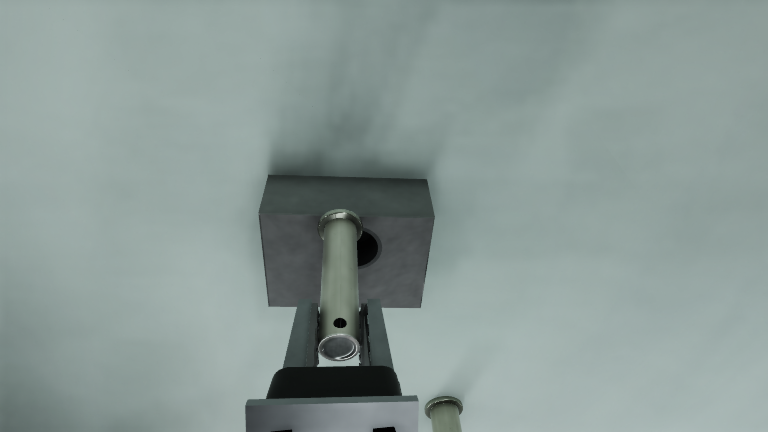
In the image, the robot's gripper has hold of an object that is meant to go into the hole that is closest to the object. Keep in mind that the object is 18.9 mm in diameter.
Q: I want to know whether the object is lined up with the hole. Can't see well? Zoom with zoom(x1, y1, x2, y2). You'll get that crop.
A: zoom(180, 120, 430, 370)
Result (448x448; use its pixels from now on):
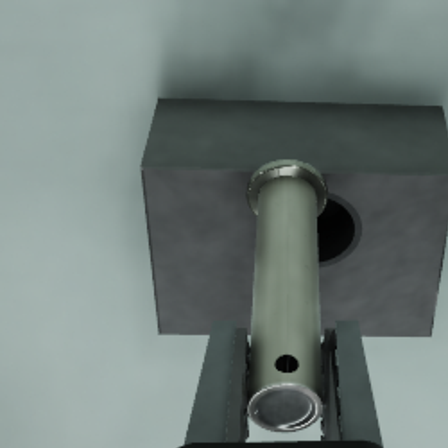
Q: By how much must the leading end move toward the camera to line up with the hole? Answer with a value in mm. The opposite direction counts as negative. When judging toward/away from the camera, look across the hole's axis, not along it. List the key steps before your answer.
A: Leading end at (287, 190), hole at (310, 230)
Gap along the axis ≈ 0.2 mm
Pushed straight in, it lands at (287, 190)
Its miss has a component of 39.6 px toward the camera
Scale that way ≈ 3.24 px/mm
Offset = 39.6 / 3.24 = 12.2 mm
Answer: -12.2
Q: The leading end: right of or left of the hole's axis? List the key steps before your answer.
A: Leading end at (287, 190), hole at (310, 230)
Gap along the axis ≈ 0.2 mm
Pushed straight in, it lands at (287, 190)
Its miss has a component of 24.0 px left
Scale that way ≈ 4.2 px/mm
Offset = 24.0 / 4.2 = 5.7 mm
Answer: left
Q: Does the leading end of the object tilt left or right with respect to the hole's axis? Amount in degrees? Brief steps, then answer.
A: Leading end at (287, 190)
50 mm back along its center line: (286, 352)
If it were straight, that would be at (281, 353)
The difference has a component of 5.1 px right
At about 5.3 px/mm, that's 5.1 / 5.3 = 1.0 mm
Its tail end leans asin(1.0 / 50) = 1° that way, so its leading end points left
Answer: left, 1°
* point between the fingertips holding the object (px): (285, 355)
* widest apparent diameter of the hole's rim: 89 px
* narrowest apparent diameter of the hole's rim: 67 px
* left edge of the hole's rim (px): (265, 229)
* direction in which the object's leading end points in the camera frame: [-0.07, -0.60, 0.80]
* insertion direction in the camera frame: [-0.05, -0.60, 0.80]
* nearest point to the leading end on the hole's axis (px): (310, 230)
